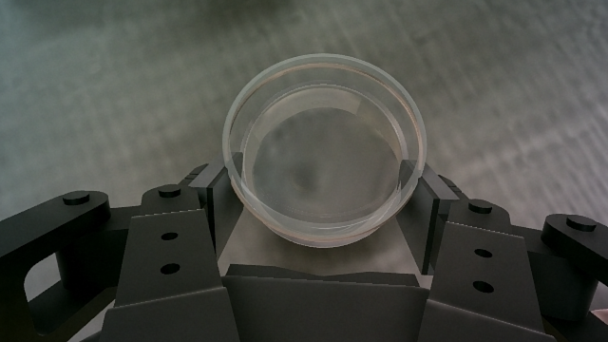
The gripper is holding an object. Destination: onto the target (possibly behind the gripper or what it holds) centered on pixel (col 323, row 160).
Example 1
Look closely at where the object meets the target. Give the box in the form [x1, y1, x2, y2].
[150, 2, 490, 342]
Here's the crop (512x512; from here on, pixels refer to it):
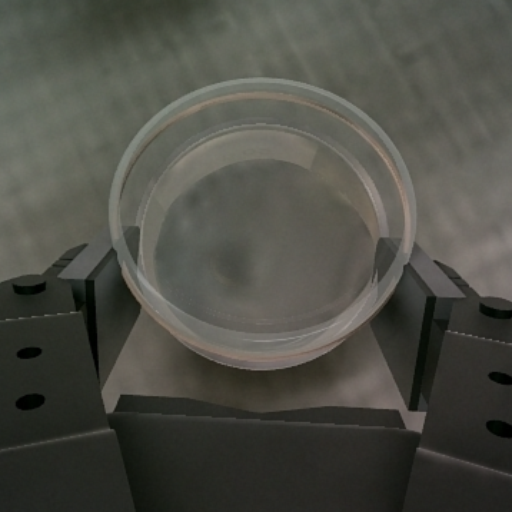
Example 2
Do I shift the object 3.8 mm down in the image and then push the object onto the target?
Not yet. Tilt the object's back end 15° down in the image, pivoting on its leading end. Then make that move, and guide it straight on.
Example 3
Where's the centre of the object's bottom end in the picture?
[260, 213]
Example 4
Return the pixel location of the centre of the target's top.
[260, 238]
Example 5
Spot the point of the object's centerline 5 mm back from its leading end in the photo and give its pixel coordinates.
[261, 202]
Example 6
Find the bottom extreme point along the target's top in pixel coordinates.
[261, 371]
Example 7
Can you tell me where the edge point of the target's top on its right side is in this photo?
[391, 238]
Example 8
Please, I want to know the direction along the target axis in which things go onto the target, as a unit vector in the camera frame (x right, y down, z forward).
[0.03, 0.14, 0.99]
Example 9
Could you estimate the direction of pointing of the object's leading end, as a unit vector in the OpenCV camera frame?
[0.02, 0.40, 0.92]
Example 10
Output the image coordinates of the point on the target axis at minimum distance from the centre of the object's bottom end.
[261, 231]
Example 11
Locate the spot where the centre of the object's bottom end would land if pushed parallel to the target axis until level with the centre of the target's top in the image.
[259, 222]
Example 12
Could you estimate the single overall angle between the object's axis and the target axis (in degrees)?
15°
